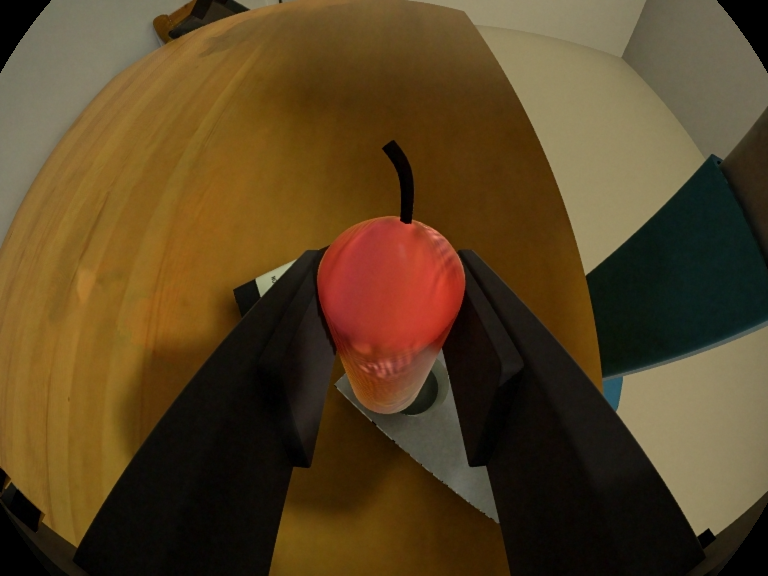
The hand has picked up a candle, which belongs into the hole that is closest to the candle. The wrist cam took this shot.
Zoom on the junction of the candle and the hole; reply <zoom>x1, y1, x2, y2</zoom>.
<zoom>240, 190, 500, 450</zoom>
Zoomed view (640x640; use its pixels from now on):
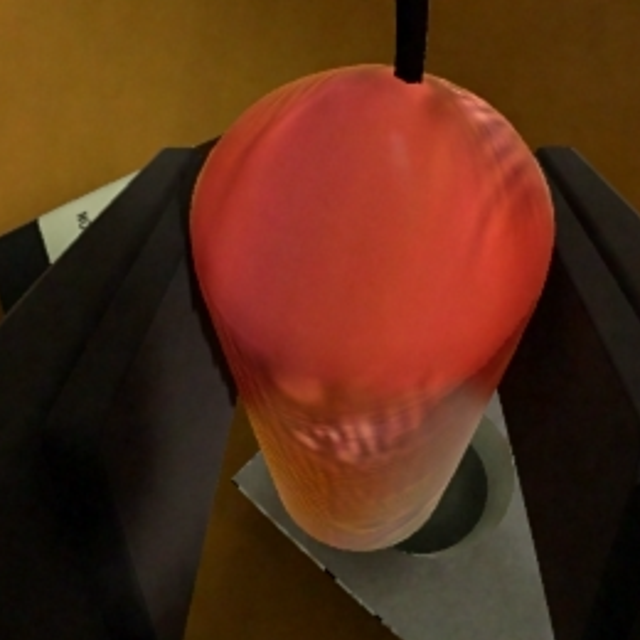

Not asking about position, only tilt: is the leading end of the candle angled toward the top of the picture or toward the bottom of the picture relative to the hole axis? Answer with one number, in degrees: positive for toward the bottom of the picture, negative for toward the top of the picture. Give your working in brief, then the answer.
Leading end at x=360, y=469
50 mm back along its center line: x=362, y=330
If it were straight, that would be at x=357, y=419
The difference has a component of 90.8 px toward the top of the picture
At about 10.61 px/mm, that's 90.8 / 10.61 = 8.6 mm
Its rear end leans asin(8.6 / 50) = 10° that way, so its leading end points toward the bottom of the picture
=> 10

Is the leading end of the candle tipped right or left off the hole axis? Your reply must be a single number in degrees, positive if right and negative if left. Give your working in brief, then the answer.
Leading end at x=360, y=469
50 mm back along its center line: x=362, y=330
If it were straight, that would be at x=357, y=419
The difference has a component of 5.0 px right
At about 10.93 px/mm, that's 5.0 / 10.93 = 0.5 mm
Its rear end leans asin(0.5 / 50) = 1° that way, so its leading end points left
=> -1

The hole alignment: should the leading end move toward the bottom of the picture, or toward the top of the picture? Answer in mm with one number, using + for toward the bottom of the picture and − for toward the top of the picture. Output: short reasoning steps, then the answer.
Leading end at x=360, y=469, hole at x=433, y=475
Gap along the axis ≈ 6.1 mm
Pushed straight in, it lands at x=360, y=473
Its miss has a component of 3.7 px toward the top of the picture
Scale that way ≈ 6.03 px/mm
Offset = 3.7 / 6.03 = 0.6 mm
=> 0.6
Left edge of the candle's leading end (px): x=276, y=468
